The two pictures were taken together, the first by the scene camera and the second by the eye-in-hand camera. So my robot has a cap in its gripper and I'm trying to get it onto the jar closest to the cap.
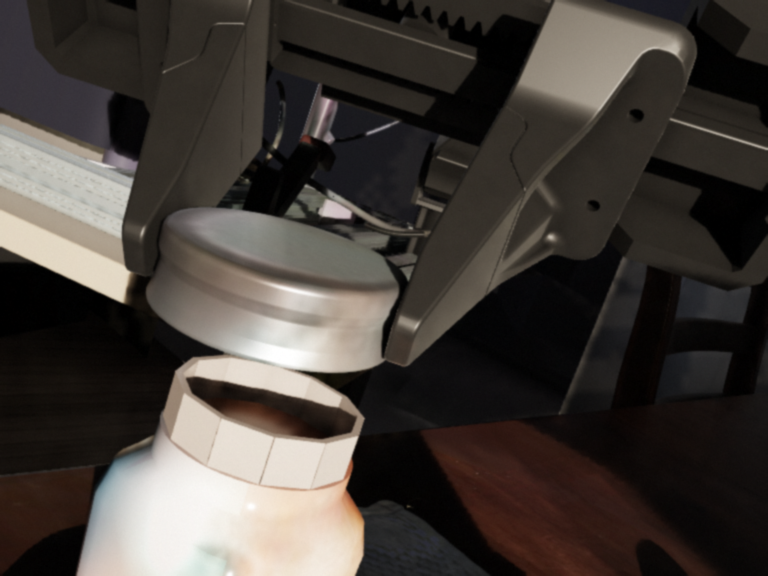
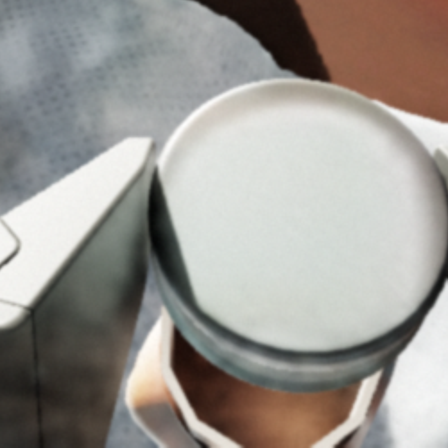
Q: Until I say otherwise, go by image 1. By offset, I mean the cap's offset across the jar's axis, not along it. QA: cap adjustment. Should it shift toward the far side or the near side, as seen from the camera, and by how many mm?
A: Far side, 9 mm

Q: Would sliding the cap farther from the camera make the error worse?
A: No

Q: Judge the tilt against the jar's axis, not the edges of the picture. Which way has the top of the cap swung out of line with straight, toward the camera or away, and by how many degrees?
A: Toward the camera, 3.5°

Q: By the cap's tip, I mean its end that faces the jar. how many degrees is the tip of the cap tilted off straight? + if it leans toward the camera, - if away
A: -3.5°

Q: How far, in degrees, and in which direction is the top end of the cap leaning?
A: 2.4° to the left

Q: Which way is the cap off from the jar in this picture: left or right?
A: left
